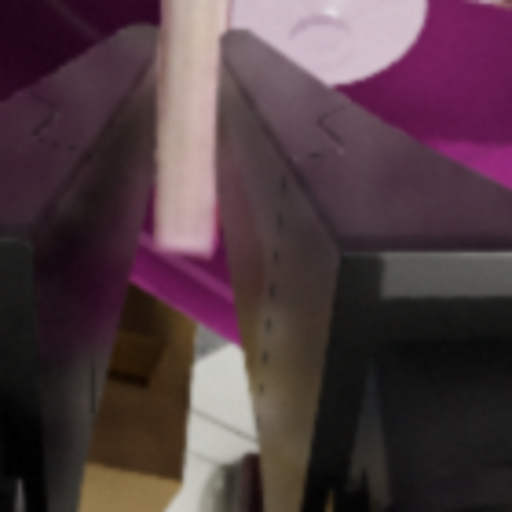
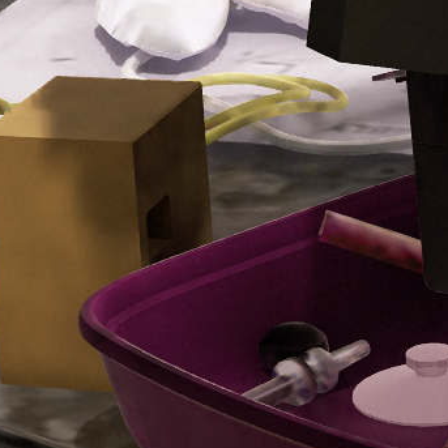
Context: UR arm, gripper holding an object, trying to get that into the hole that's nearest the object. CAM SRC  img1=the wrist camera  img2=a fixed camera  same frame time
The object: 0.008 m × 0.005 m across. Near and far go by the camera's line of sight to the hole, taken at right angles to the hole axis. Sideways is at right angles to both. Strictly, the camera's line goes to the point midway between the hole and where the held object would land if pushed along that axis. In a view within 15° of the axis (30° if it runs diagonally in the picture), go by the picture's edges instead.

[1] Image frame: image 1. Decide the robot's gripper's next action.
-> Tilt the object's rear end 20° right and 17° toward the camera, pivoting on its leading end. Twist it 14° counterclockwise, as seen from its rear end. Shift the object 2.1 mm away from the camera. Then guide it straight in.
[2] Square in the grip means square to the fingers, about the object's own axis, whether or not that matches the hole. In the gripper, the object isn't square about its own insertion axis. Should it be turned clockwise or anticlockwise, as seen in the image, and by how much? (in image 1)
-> anticlockwise, 14°
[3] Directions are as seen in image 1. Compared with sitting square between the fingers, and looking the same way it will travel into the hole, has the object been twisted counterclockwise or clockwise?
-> clockwise
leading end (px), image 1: (185, 247)
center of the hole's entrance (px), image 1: (128, 357)
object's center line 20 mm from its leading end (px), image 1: (192, 114)
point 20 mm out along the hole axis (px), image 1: (164, 288)
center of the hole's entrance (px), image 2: (159, 226)
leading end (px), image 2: (322, 224)
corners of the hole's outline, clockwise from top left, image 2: (145, 213), (168, 192), (172, 239), (149, 261)
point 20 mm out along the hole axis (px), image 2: (257, 232)
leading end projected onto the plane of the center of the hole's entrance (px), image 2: (159, 215)
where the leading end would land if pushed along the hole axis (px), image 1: (123, 367)
